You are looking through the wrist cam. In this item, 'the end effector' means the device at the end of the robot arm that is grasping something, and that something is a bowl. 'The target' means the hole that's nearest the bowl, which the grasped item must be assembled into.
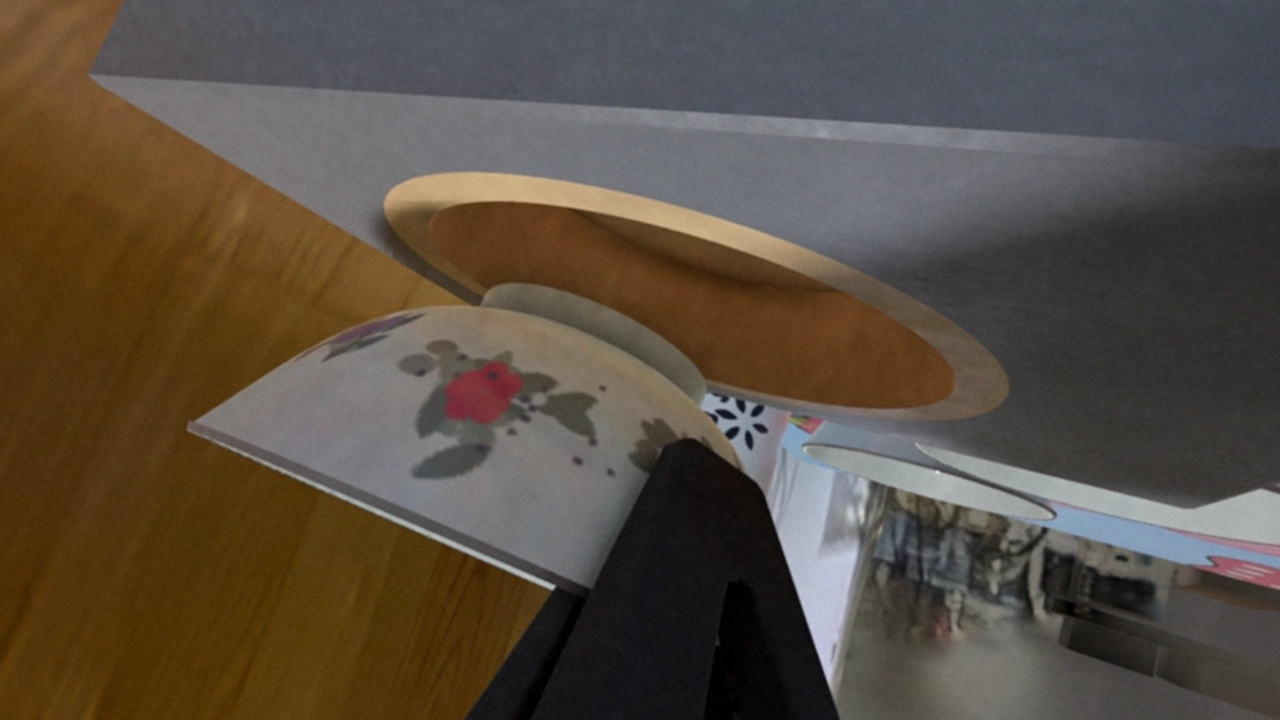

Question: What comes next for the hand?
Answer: Tilt the bowl's tail end 5 degrees right and 10 degrees away from the camera, pivoting on its leading end. Move the bowl 12 mm right and 12 mm towards the camera. Then push it straight in.
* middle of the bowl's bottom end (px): (594, 350)
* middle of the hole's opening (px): (680, 326)
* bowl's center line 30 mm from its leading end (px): (516, 519)
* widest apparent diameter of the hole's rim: 550 px
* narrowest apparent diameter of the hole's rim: 134 px
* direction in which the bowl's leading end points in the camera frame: [0.37, -0.87, 0.33]
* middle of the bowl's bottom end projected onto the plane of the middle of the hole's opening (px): (605, 318)
